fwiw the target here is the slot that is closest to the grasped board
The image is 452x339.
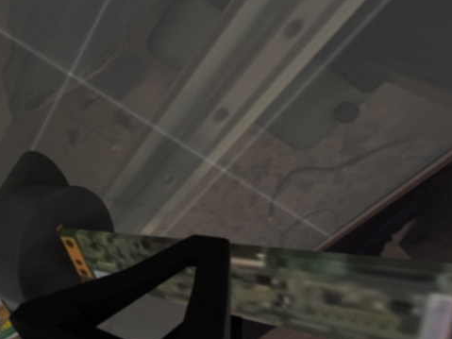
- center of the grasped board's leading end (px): [72, 254]
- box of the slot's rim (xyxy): [57, 226, 86, 280]
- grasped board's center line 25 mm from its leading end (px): [107, 260]
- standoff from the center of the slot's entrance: 1 mm
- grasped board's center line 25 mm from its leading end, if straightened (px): [105, 262]
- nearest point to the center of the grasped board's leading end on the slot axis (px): [74, 255]
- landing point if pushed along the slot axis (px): [70, 254]

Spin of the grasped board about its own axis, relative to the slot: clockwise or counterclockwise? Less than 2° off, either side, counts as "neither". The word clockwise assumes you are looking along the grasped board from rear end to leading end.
neither

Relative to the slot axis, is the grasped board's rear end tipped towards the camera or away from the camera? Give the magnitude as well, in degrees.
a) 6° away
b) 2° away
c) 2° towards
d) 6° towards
b

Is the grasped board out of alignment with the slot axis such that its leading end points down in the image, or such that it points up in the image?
down

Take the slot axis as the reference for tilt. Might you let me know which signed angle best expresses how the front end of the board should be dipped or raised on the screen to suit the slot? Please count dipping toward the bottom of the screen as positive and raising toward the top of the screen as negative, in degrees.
-2°

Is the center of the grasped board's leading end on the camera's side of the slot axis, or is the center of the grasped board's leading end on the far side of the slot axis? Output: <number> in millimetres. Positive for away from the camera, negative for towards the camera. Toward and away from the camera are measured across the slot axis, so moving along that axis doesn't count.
-2

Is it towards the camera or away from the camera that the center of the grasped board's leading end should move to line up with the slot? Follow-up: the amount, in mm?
2 mm away
